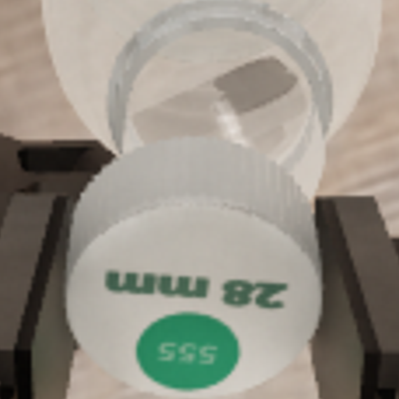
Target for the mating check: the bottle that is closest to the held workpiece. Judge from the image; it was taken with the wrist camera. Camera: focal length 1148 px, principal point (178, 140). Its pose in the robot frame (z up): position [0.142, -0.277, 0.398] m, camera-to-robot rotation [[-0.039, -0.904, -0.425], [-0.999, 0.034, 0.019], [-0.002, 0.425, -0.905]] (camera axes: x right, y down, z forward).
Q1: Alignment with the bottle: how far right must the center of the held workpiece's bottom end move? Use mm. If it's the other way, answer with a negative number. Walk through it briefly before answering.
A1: Leading end at (192, 239), bottle at (223, 157)
Gap along the axis ≈ 7.4 mm
Pushed straight on, it lands at (192, 210)
Its miss has a component of 33.8 px left
Scale that way ≈ 7.7 px/mm
Offset = 33.8 / 7.7 = 4.4 mm
Answer: 4.4
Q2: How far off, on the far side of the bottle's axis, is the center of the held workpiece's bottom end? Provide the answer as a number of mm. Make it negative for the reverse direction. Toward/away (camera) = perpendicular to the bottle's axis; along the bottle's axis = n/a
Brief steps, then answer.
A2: Leading end at (192, 239), bottle at (223, 157)
Gap along the axis ≈ 7.4 mm
Pushed straight on, it lands at (192, 210)
Its miss has a component of 51.6 px away from the camera
Scale that way ≈ 6.84 px/mm
Offset = 51.6 / 6.84 = 7.5 mm
Answer: 7.5
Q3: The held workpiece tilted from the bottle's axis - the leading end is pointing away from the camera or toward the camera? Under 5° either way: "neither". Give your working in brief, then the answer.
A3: If it were straight, the held workpiece would be seen about 30° from end-on
It's seen about 37° from end-on
Its tail end leans 37 - 30 = 7° away from the camera, so its leading end points toward the camera
Answer: toward
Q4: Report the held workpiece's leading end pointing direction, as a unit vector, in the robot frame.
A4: [0.12, 0.00, -0.99]
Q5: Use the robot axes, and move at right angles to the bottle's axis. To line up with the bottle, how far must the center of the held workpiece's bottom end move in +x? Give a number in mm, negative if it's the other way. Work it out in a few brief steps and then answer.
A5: Move right ≈ 4.4 mm, along [0.01, -1.00, 0.00]
Move away from the camera ≈ -7.6 mm, along [-1.00, -0.01, 0.00]
x: 4.4 × 0.01 + -7.6 × -1.0 = 7.6 mm
Answer: 7.6
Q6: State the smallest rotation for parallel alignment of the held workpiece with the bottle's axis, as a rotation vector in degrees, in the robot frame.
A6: [0, 7, 0]
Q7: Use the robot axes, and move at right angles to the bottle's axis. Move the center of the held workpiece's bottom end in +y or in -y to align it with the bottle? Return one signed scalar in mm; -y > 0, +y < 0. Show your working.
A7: Move right ≈ 4.4 mm, along [0.01, -1.00, 0.00]
Move away from the camera ≈ -7.6 mm, along [-1.00, -0.01, 0.00]
y: 4.4 × -1.0 + -7.6 × -0.01 = -4.3 mm
Answer: 4.3
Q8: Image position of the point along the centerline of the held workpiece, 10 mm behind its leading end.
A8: (193, 290)
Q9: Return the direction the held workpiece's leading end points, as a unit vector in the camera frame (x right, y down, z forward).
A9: [0.00, -0.53, 0.85]
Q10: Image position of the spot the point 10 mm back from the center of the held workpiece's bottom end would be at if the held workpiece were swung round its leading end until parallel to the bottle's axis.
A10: (193, 282)
